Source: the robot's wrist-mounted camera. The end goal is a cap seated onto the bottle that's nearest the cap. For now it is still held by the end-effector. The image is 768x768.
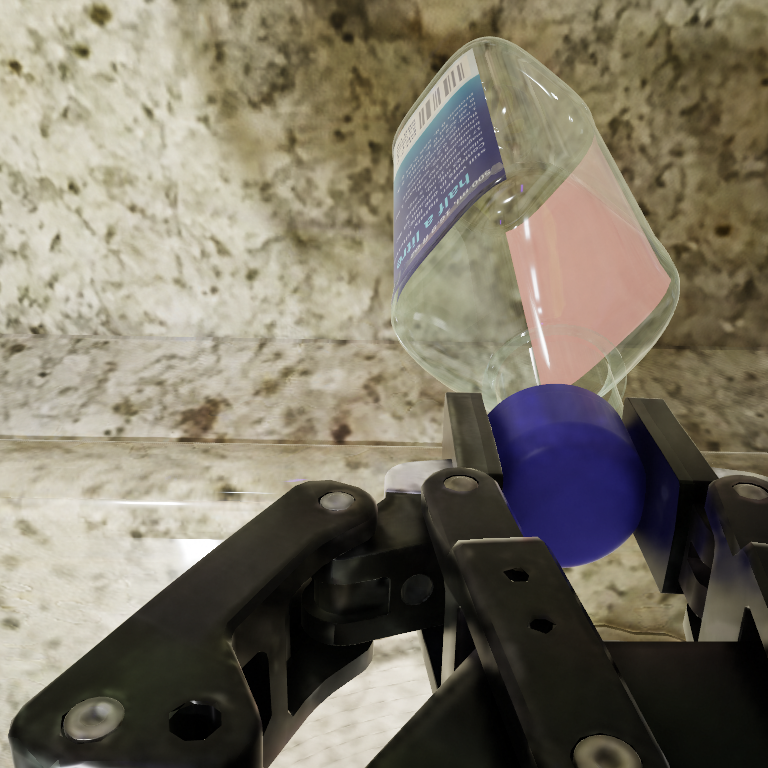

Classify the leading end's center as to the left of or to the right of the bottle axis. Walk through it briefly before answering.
Leading end at [549, 453], bottle at [564, 427]
Gap along the axis ≈ 7.3 mm
Pushed straight on, it lands at [544, 430]
Its miss has a component of 20.0 px to the left
Scale that way ≈ 4.9 px/mm
Offset = 20.0 / 4.9 = 4.1 mm
Final answer: Left
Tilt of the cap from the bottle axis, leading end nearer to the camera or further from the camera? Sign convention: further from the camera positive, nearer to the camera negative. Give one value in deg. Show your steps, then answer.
If it were straight, the cap would be seen about 43° from end-on
It's seen about 31° from end-on
Its rear end leans 43 - 31 = 12° nearer to the camera, so its leading end points further from the camera
Final answer: 12
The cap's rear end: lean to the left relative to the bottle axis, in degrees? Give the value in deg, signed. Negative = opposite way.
-3
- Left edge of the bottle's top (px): [503, 440]
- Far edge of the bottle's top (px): [574, 471]
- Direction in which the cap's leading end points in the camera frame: [0.02, -0.41, 0.91]
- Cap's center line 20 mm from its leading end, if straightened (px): [565, 526]
